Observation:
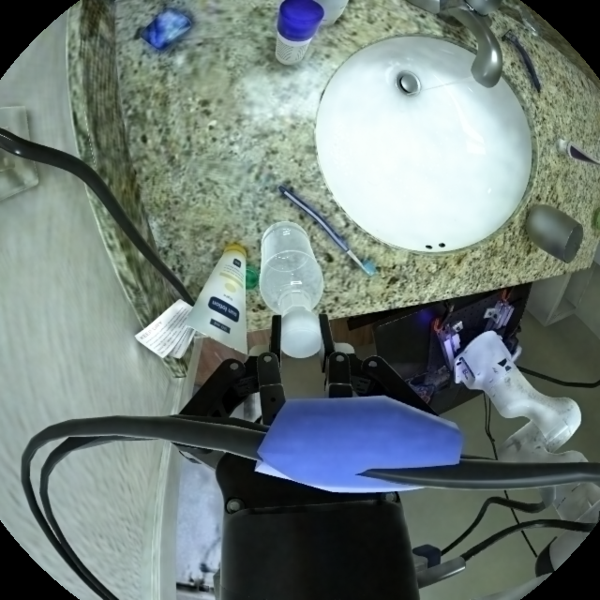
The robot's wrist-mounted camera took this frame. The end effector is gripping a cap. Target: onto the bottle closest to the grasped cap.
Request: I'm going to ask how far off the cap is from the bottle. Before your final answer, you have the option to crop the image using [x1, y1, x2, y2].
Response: [260, 270, 360, 370]
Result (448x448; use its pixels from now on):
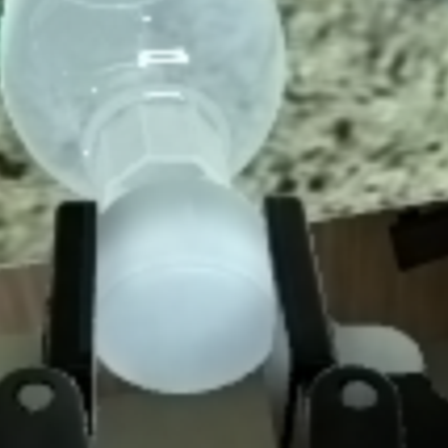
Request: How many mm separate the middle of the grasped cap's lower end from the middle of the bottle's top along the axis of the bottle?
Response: 18.4 mm
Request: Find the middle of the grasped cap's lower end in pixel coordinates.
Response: (180, 249)
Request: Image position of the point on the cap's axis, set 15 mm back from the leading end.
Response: (183, 316)
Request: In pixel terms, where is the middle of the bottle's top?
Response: (166, 207)
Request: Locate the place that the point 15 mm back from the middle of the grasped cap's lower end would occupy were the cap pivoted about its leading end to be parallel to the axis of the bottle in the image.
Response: (192, 314)
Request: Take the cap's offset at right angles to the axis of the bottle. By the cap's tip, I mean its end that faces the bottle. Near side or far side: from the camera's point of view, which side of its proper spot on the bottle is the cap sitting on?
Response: Near side
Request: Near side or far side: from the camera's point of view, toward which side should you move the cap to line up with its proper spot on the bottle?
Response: Far side
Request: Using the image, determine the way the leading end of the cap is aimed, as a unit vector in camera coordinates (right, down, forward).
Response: [-0.04, -0.59, 0.81]
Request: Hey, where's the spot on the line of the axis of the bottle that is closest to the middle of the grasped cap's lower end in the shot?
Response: (179, 277)
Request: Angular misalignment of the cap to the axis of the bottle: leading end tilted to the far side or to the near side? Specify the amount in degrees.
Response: 0 degrees
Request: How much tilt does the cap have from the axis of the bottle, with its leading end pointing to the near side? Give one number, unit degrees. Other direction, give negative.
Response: 0
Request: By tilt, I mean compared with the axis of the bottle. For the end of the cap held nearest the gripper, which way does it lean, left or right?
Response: left
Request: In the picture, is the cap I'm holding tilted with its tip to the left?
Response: No
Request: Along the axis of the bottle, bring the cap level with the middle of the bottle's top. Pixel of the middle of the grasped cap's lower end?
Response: (166, 179)
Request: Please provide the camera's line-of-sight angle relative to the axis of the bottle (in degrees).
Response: 39 degrees
